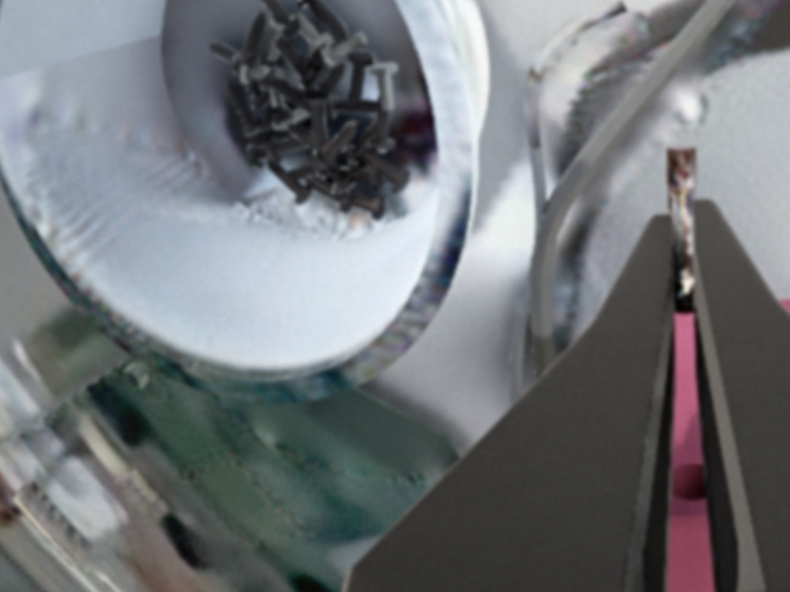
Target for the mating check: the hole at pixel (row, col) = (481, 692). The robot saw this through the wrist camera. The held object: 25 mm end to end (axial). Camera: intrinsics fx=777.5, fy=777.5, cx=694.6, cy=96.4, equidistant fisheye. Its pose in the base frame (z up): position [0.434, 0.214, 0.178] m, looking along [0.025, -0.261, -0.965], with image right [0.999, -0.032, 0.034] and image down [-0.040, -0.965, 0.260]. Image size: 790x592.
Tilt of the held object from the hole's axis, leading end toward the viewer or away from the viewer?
toward

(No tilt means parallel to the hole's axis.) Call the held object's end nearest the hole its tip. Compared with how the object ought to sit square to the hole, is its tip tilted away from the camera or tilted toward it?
Toward it

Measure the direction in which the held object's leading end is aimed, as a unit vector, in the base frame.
[0.00, -0.99, 0.11]

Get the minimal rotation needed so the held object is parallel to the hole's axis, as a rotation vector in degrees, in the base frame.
[6, 0, 0]

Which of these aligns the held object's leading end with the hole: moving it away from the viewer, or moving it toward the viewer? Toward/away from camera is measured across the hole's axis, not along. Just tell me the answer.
toward
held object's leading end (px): (684, 308)
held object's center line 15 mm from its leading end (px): (680, 214)
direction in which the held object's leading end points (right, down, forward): [0.03, 0.99, 0.16]
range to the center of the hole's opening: 12.9 cm
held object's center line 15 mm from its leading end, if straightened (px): (680, 218)
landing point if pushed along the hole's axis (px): (691, 450)
